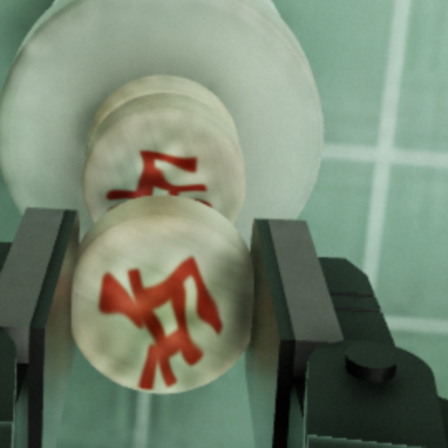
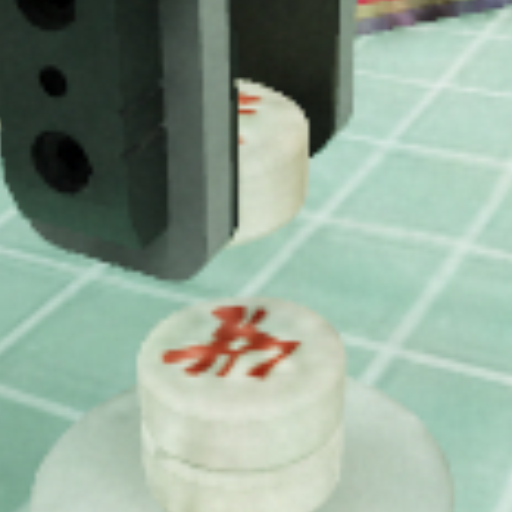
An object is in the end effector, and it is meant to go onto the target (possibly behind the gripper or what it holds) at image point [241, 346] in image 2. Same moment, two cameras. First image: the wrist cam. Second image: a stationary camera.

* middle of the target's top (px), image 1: [163, 189]
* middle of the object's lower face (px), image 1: [163, 277]
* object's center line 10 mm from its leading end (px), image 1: [161, 310]
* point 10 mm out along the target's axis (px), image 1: [162, 218]
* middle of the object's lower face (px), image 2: [196, 198]
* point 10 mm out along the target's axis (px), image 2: [237, 274]
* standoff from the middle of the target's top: 19.1 mm
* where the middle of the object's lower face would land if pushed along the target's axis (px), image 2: [206, 340]
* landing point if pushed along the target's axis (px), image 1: [165, 216]

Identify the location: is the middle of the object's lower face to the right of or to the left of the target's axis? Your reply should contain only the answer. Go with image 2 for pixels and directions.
left

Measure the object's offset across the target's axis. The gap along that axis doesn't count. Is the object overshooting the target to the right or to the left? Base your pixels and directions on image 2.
left

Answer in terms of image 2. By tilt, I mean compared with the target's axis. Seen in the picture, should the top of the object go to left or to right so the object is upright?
left

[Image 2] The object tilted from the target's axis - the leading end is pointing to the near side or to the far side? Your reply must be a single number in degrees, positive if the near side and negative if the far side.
-2

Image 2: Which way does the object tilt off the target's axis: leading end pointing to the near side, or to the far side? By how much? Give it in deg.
far side, 2 degrees

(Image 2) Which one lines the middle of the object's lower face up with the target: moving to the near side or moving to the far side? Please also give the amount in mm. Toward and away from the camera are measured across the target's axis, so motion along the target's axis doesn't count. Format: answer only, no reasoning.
near side, 1.9 mm
